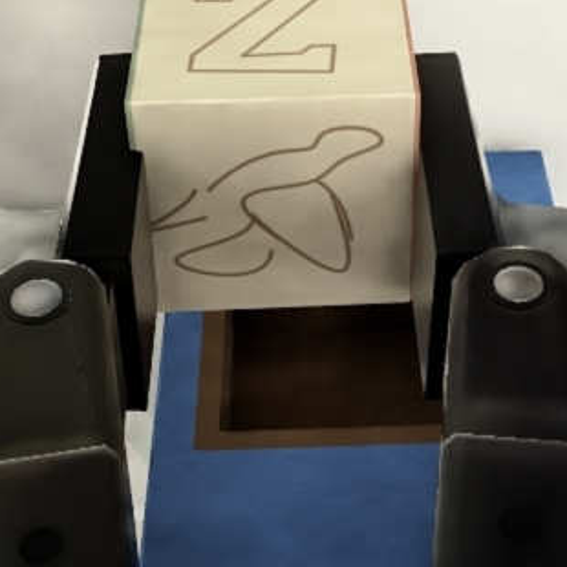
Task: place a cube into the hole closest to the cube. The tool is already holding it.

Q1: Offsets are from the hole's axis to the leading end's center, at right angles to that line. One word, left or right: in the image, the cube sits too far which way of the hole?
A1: left

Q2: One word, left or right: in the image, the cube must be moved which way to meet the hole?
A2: right

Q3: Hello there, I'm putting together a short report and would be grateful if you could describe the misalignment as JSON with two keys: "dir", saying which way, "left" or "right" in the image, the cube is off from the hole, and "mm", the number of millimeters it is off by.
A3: {"dir": "left", "mm": 8.6}

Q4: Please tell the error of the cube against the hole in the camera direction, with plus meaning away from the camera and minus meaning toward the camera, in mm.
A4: -12.4 mm

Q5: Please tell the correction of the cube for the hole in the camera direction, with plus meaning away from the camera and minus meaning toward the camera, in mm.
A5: +12.4 mm
